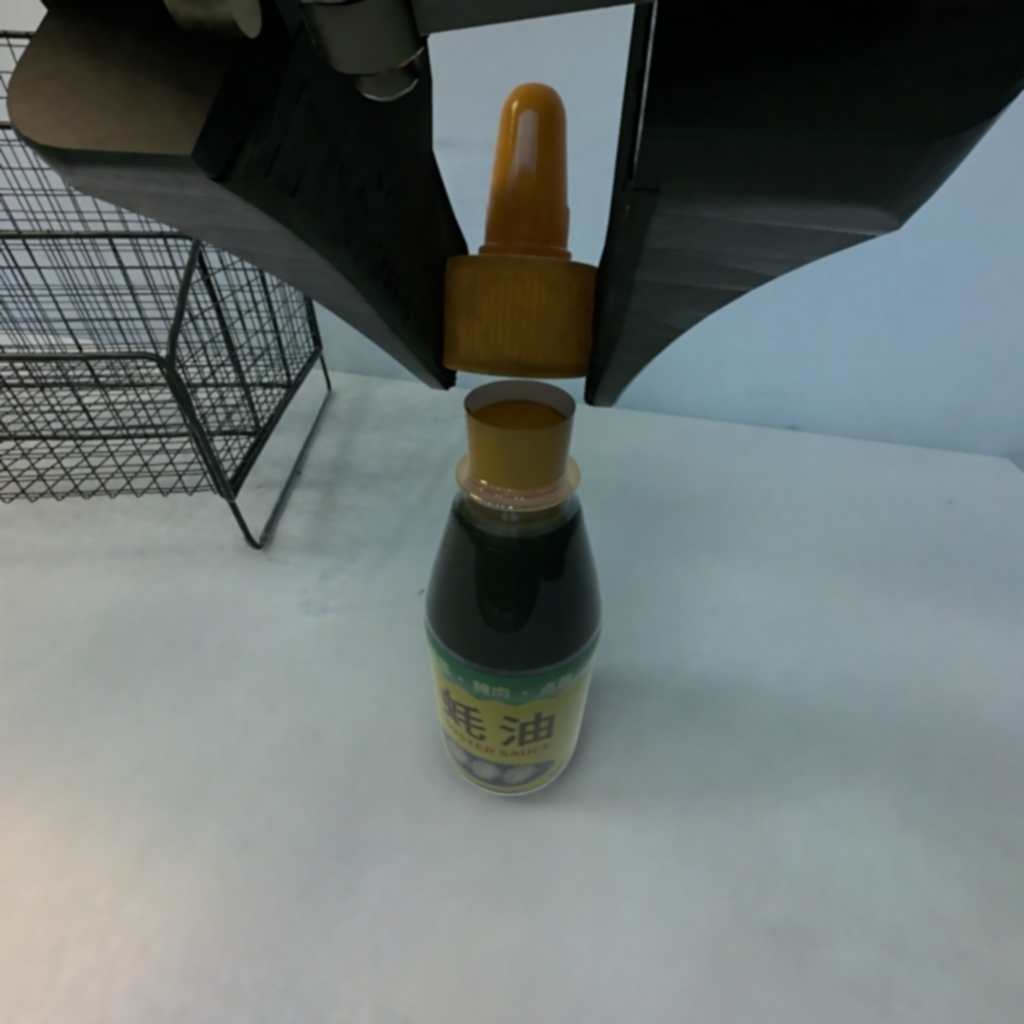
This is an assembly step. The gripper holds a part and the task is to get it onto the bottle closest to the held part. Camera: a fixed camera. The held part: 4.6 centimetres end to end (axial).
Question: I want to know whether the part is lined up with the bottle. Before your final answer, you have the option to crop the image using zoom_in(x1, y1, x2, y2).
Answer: zoom_in(220, 20, 810, 610)
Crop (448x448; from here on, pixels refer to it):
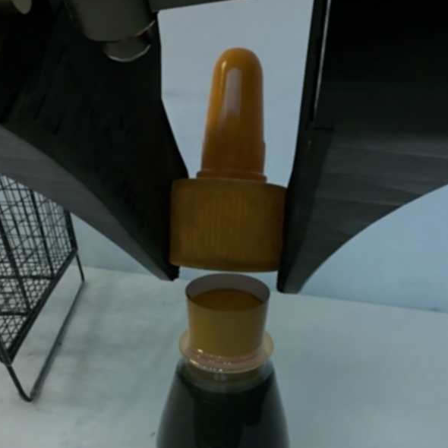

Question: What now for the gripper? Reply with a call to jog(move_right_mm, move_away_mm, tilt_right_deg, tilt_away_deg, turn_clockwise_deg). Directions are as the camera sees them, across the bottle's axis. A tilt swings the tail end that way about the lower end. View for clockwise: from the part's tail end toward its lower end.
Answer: jog(0.7, 3.2, -2, -16, 0)

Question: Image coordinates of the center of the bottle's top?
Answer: [227, 290]

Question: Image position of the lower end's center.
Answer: [226, 264]

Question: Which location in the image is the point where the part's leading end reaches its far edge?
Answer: [225, 259]

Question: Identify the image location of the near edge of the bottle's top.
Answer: [227, 312]

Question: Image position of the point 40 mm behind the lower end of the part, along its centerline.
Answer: [237, 84]

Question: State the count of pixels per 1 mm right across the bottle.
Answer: 3.4

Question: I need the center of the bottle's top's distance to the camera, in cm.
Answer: 11.0 cm

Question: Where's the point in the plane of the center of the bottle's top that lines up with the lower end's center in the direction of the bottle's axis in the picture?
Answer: [225, 295]

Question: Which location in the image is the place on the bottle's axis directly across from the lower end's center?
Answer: [228, 260]
